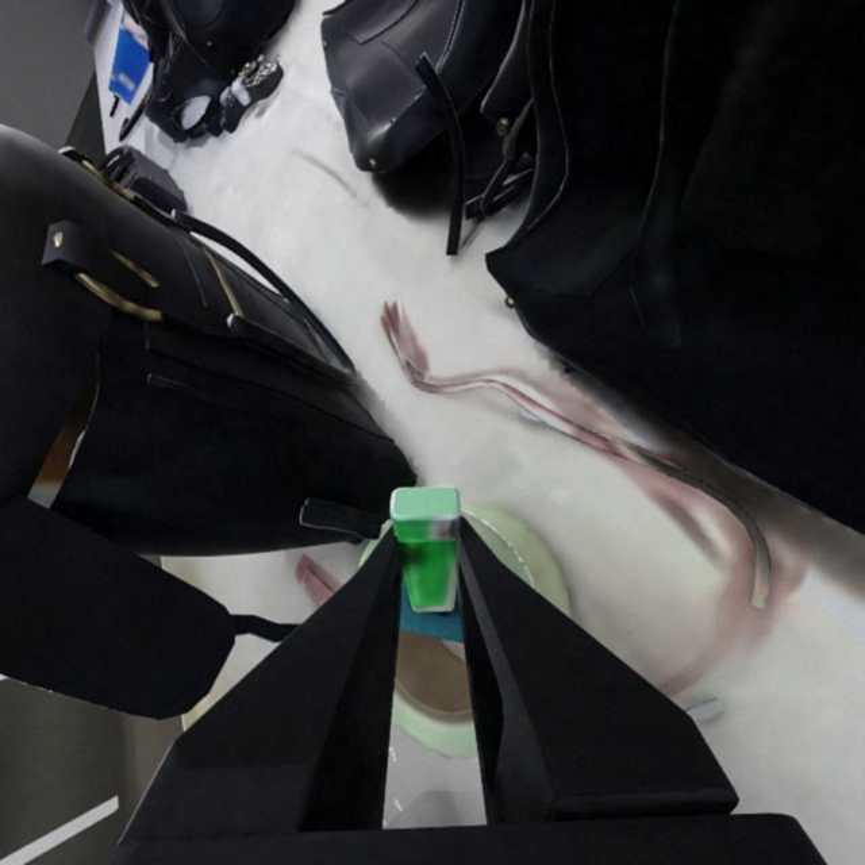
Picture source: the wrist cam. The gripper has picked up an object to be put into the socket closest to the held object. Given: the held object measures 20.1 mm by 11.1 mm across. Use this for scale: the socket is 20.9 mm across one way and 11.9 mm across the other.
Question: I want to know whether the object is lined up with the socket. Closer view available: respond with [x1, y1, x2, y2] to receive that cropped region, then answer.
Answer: [370, 530, 540, 700]
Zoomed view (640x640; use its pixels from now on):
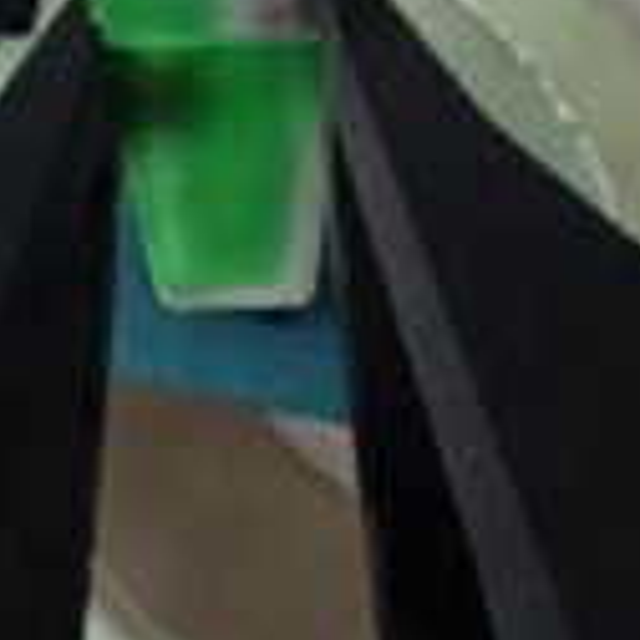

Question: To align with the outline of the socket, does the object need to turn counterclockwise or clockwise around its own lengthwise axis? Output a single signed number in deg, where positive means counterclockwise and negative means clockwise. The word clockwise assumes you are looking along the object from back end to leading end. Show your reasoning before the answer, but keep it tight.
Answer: Across its leading end, its midline runs from [156, 262] to [315, 259]
Matched to the socket, that would run from [158, 245] to [314, 276]
So it's rolled about 11° counterclockwise
Final answer: -11

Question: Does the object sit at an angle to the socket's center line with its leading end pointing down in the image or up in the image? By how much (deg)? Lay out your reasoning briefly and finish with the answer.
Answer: Leading end at [235, 261]
50 mm back along its center line: [223, 96]
If it were straight, that would be at [233, 260]
The difference has a component of 164.7 px up in the image
At about 11.7 px/mm, that's 164.7 / 11.7 = 14.1 mm
Its back end leans asin(14.1 / 50) = 16° that way, so its leading end points down in the image
Final answer: Down, 16 degrees

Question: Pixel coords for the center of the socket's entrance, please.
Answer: [231, 263]

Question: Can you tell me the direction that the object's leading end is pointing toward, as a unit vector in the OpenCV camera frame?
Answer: [0.03, 0.69, 0.72]

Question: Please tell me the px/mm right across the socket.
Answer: 7.8

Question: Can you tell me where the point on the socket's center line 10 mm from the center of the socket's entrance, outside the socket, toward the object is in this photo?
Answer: [231, 263]

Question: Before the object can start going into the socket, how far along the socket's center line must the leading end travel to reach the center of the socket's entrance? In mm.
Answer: Can't tell exactly from nearly end-on: about 0 to 8 mm. A look from the side would help.

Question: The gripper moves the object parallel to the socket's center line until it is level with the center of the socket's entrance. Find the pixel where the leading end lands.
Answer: [236, 261]
